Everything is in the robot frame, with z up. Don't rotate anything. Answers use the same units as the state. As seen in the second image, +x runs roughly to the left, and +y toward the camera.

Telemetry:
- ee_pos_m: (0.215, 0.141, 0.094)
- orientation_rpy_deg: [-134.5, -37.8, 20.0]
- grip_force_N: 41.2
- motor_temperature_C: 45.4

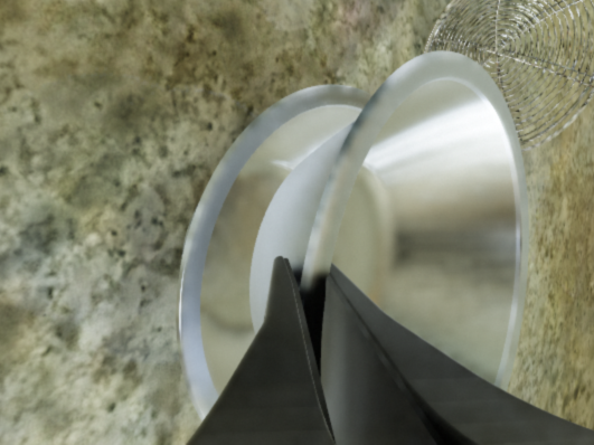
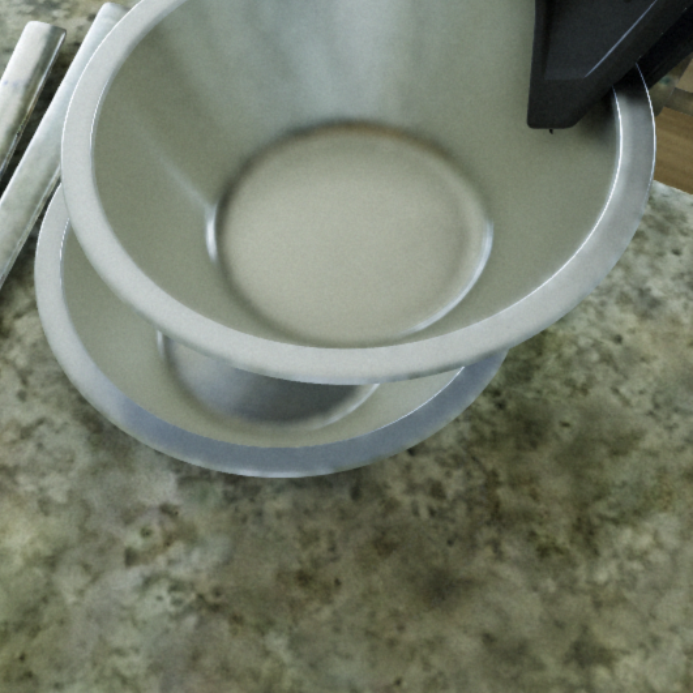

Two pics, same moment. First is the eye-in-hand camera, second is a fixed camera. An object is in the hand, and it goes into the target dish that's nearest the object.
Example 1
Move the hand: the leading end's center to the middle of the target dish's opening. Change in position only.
(0.020, -0.001, -0.009)
